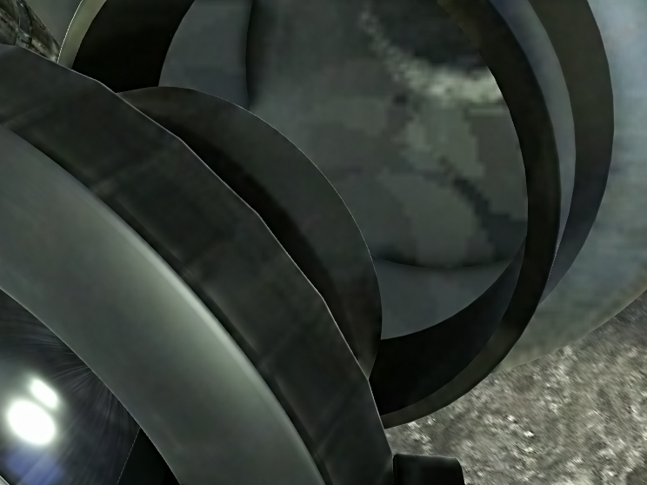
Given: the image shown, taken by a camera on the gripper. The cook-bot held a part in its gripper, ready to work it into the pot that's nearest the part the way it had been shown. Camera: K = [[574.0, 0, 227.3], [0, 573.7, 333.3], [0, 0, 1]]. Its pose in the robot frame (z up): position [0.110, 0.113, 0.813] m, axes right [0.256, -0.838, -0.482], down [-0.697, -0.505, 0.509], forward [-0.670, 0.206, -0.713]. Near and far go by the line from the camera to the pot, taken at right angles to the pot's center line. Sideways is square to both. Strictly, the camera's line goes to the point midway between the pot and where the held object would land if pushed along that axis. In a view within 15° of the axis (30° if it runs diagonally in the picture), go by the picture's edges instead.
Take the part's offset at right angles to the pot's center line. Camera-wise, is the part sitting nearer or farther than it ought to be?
farther
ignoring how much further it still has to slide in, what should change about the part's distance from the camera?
make it closer
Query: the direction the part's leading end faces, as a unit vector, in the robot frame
[0.15, -0.06, -0.99]
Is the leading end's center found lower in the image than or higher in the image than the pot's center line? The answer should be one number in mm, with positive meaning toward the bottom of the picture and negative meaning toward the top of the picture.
+2
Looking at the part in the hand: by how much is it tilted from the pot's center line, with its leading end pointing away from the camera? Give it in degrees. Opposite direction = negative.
-9
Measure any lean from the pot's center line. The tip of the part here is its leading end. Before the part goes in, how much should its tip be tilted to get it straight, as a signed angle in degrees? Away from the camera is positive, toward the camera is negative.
+9°
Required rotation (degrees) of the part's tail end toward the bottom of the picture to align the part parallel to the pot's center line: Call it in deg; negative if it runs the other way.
-1
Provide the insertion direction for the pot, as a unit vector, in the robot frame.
[0.00, 0.00, -1.00]
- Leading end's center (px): (211, 273)
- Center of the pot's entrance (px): (252, 226)
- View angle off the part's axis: 51°
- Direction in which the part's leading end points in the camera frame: [0.56, -0.58, 0.59]
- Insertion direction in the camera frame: [0.48, -0.51, 0.71]
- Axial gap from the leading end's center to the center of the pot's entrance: 13 mm
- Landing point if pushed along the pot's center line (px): (245, 243)
